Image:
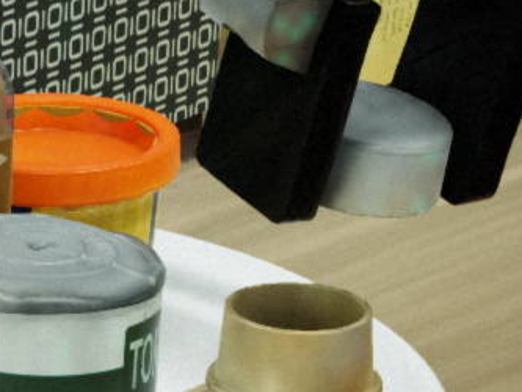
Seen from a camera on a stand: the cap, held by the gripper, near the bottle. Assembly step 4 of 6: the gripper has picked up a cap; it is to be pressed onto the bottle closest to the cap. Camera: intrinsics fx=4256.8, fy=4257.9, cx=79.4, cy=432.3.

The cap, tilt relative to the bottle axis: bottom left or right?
Left

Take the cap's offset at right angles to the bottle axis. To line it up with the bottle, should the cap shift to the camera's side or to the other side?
the camera's side

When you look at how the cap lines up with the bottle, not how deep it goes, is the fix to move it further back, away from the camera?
No

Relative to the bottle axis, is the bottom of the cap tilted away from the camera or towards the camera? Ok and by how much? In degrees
3.9° away

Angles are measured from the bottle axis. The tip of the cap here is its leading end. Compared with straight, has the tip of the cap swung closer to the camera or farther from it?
farther

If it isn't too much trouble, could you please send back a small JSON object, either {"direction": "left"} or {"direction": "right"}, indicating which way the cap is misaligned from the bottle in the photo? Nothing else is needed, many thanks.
{"direction": "right"}

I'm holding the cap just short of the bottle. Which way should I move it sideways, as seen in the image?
Left.

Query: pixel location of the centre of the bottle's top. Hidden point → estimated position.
(298,306)

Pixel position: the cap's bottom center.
(347,180)

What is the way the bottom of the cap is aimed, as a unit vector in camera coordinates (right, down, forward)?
[-0.20, 0.87, 0.44]

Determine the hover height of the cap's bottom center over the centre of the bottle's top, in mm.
18.1

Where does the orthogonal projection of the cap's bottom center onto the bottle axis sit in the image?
(306,191)

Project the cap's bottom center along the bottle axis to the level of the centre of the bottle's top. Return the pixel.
(339,294)
